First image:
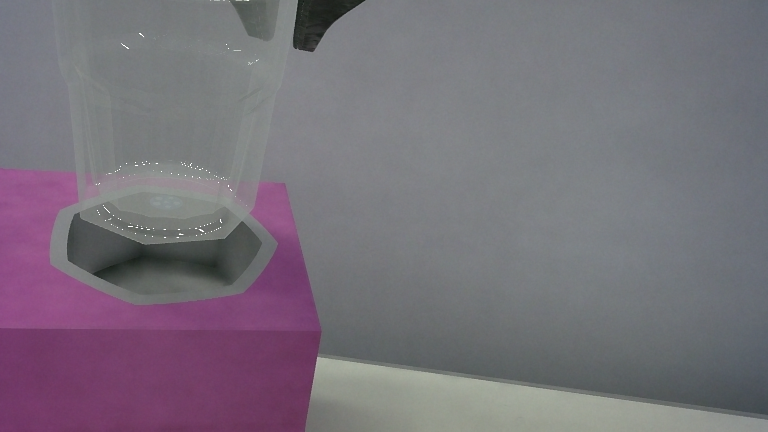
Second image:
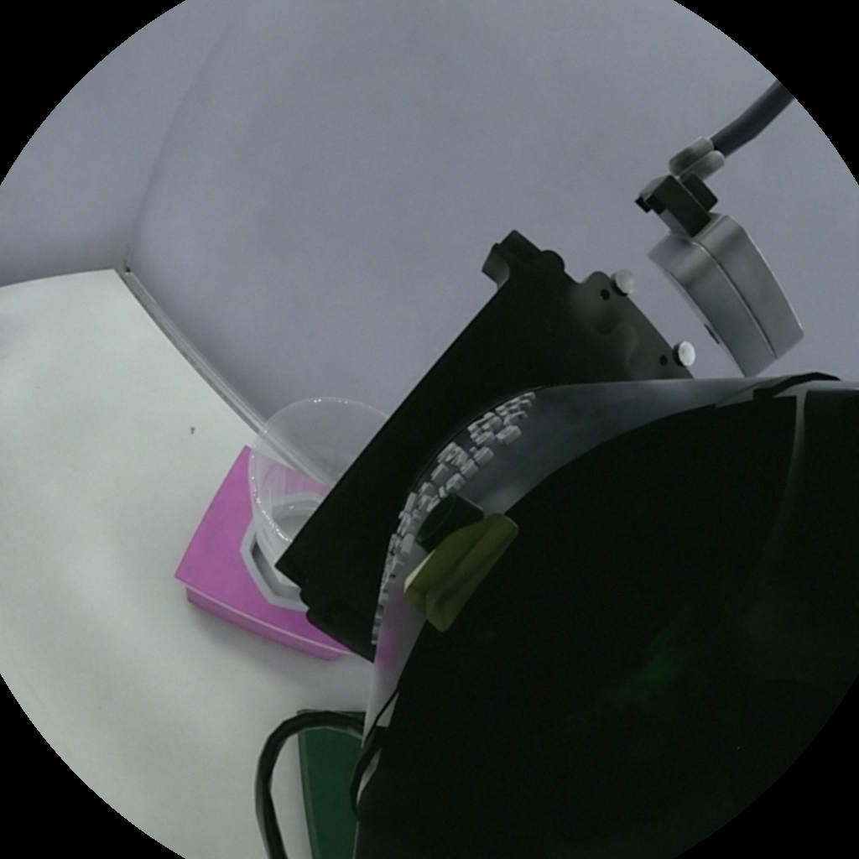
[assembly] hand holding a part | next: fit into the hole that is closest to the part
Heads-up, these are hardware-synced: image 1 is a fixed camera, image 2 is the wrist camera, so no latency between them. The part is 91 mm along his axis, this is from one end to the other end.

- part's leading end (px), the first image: (166, 205)
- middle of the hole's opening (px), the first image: (164, 239)
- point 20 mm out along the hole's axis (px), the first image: (167, 194)
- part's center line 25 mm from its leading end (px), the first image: (169, 145)
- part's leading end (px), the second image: (309, 543)
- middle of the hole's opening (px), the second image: (305, 550)
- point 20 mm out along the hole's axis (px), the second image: (310, 542)
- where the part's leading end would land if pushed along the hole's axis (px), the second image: (305, 548)
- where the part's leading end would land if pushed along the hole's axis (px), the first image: (163, 238)
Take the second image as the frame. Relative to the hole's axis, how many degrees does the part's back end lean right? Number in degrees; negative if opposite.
0
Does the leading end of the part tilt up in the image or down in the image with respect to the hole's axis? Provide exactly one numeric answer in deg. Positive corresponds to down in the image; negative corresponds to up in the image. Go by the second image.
4
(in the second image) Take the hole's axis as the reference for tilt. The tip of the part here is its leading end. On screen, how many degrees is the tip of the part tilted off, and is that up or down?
4°, down
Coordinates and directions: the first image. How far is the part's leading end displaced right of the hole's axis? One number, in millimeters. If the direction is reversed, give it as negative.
-0.2
